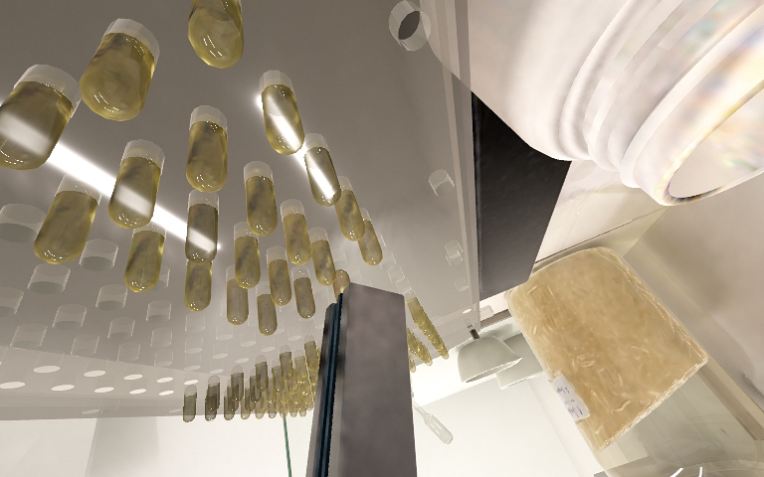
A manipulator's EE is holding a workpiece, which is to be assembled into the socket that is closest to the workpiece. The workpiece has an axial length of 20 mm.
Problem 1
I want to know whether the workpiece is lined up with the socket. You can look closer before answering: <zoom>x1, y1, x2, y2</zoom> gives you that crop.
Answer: <zoom>260, 220, 360, 320</zoom>
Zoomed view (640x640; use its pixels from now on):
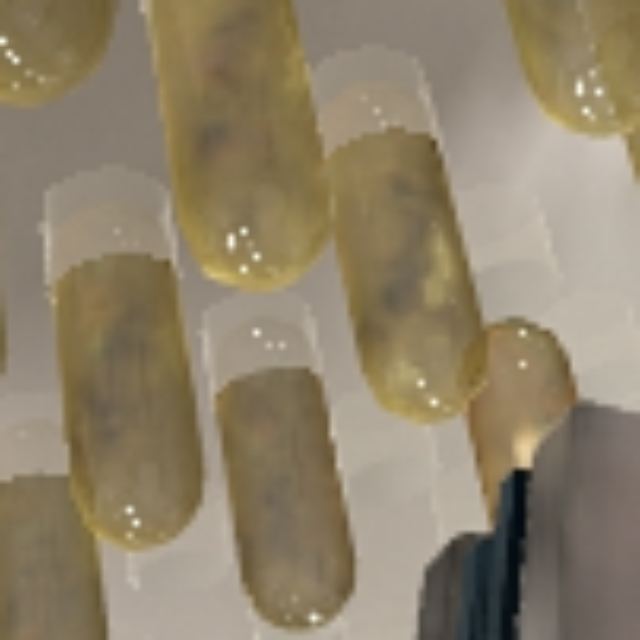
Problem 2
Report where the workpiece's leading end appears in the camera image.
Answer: x=502, y=325
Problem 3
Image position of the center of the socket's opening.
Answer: x=506, y=291
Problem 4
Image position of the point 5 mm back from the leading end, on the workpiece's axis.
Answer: x=523, y=408
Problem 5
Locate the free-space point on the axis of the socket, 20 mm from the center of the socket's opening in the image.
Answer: x=590, y=610
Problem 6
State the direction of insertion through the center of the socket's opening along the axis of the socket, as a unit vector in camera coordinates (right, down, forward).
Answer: [-0.30, -0.78, 0.55]
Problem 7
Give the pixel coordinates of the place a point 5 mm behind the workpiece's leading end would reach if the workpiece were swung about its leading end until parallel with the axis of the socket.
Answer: x=523, y=404
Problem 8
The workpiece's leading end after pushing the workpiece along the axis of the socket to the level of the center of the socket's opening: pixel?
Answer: x=485, y=259
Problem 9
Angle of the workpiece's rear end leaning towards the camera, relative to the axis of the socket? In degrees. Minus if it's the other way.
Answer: -5
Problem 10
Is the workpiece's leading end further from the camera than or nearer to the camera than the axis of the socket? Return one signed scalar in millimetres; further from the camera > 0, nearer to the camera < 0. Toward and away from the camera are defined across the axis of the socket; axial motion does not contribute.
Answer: -4
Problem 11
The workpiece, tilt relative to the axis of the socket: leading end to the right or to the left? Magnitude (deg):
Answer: right, 1°
